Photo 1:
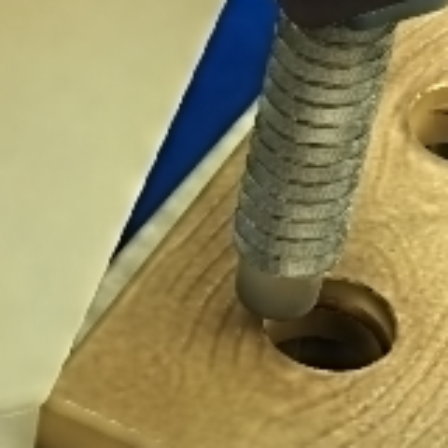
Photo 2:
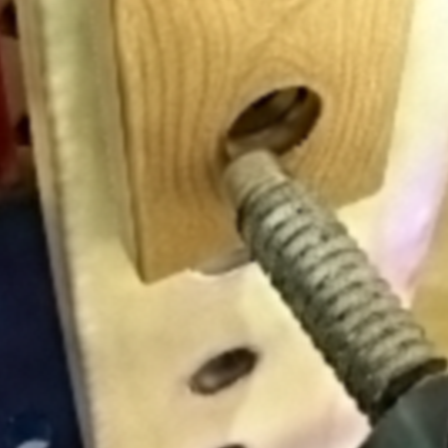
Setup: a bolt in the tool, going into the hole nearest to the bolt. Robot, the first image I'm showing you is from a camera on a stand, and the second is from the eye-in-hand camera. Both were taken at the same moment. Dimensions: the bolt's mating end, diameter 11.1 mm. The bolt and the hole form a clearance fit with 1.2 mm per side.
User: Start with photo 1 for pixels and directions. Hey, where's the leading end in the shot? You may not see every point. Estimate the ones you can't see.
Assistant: (274, 296)
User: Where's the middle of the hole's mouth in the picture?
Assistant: (329, 321)
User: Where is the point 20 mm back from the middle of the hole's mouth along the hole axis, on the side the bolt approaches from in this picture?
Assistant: (357, 175)
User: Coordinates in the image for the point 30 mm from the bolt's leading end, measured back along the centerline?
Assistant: (327, 64)
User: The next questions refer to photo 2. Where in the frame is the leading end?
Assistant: (247, 169)
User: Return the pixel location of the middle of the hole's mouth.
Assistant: (274, 127)
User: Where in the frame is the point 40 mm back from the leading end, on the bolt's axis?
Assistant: (419, 407)
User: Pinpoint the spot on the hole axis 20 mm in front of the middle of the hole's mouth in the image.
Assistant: (350, 239)
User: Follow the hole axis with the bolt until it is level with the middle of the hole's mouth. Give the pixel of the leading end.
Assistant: (236, 153)
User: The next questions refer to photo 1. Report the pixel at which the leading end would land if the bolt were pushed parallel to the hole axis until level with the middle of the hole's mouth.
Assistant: (271, 317)
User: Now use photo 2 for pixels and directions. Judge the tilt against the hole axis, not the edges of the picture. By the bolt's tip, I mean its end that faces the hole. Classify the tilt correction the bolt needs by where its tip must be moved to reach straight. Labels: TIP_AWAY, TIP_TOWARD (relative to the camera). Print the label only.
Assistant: TIP_TOWARD
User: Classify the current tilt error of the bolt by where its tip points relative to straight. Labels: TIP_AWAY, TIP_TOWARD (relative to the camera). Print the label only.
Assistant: TIP_AWAY
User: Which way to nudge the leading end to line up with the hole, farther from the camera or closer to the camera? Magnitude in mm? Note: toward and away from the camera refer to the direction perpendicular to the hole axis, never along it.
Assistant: closer, 0.5 mm
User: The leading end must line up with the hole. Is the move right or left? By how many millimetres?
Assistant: right, 6.0 mm
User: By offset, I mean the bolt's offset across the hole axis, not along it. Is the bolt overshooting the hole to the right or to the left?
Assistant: left
